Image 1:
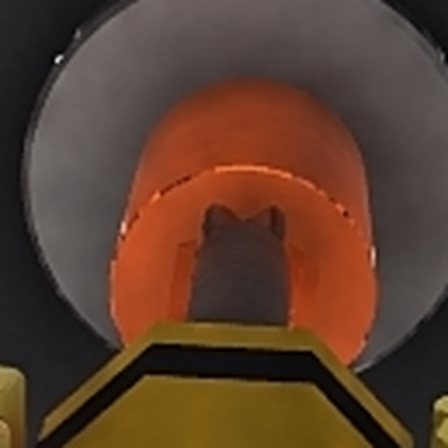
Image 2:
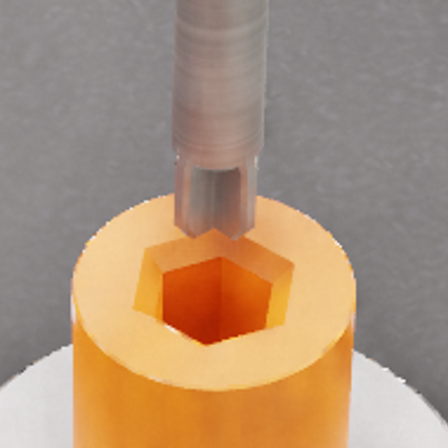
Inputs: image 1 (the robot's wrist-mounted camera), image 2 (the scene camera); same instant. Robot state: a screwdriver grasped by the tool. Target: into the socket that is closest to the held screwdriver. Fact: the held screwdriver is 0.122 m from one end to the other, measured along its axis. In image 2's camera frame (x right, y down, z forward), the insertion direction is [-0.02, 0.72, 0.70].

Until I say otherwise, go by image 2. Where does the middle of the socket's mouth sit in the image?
(214, 286)
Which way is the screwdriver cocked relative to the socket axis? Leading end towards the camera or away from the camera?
Towards
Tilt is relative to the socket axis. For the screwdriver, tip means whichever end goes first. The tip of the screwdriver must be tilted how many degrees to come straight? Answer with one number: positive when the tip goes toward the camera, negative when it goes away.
-6.4°
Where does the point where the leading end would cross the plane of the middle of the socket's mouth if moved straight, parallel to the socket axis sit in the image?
(214, 236)
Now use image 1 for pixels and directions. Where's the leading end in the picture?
(244, 238)
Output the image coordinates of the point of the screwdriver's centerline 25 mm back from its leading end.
(238, 312)
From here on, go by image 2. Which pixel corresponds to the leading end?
(214, 222)
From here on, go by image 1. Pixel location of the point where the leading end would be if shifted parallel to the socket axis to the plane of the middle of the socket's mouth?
(244, 230)
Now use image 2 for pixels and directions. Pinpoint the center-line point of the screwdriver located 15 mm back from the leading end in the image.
(218, 100)
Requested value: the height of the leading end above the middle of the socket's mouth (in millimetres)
2
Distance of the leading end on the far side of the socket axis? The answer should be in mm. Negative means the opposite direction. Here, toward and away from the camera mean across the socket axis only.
+7
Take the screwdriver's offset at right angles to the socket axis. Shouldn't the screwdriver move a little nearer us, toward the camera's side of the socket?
Yes
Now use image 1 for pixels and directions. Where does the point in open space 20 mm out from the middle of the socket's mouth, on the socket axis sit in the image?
(236, 378)
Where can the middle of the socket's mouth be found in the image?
(243, 293)
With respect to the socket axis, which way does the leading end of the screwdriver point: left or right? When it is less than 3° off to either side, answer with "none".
none
